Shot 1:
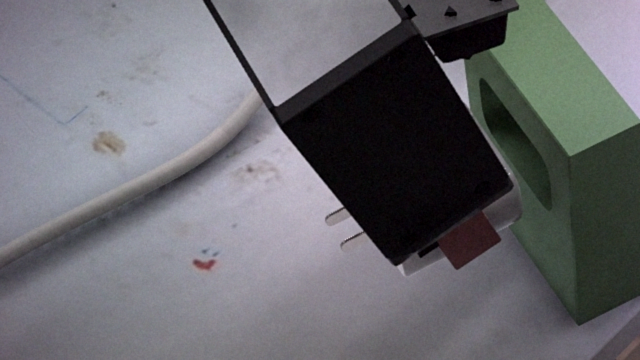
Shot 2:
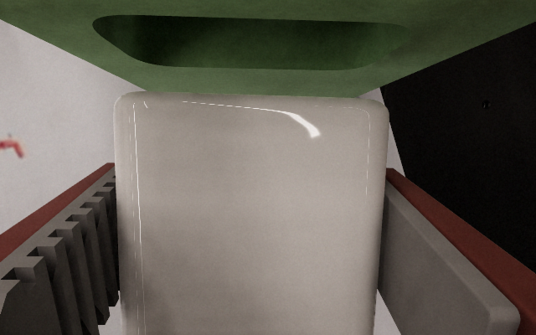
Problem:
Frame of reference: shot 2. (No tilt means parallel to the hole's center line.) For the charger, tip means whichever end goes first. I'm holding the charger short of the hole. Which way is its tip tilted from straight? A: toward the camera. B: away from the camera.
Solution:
A
